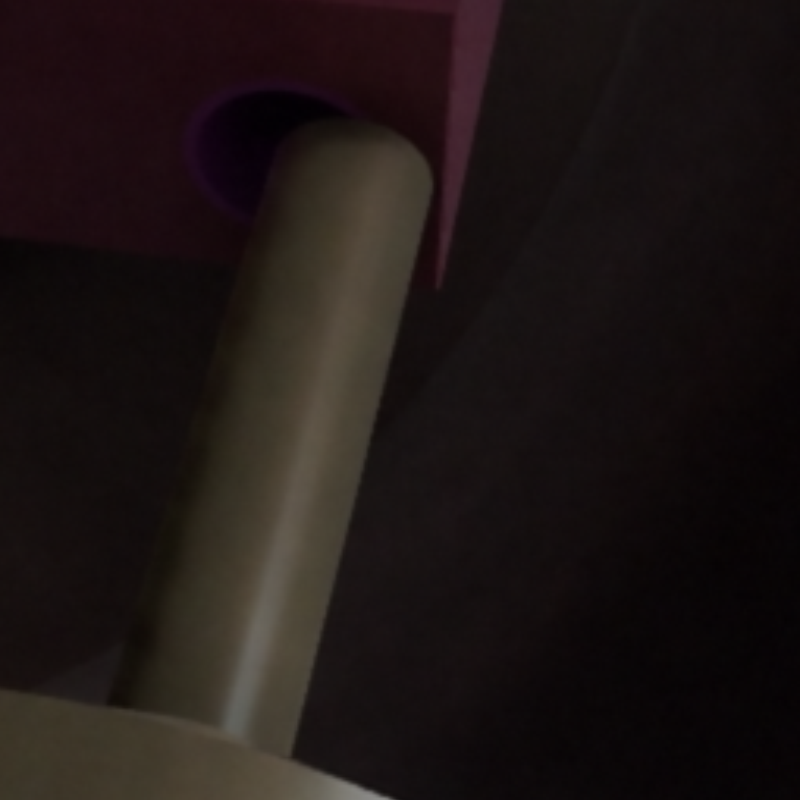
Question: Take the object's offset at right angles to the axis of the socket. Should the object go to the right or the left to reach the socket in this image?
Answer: The left
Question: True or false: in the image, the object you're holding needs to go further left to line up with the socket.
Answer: True
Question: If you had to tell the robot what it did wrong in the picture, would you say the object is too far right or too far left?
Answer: I'd say it's too far right.
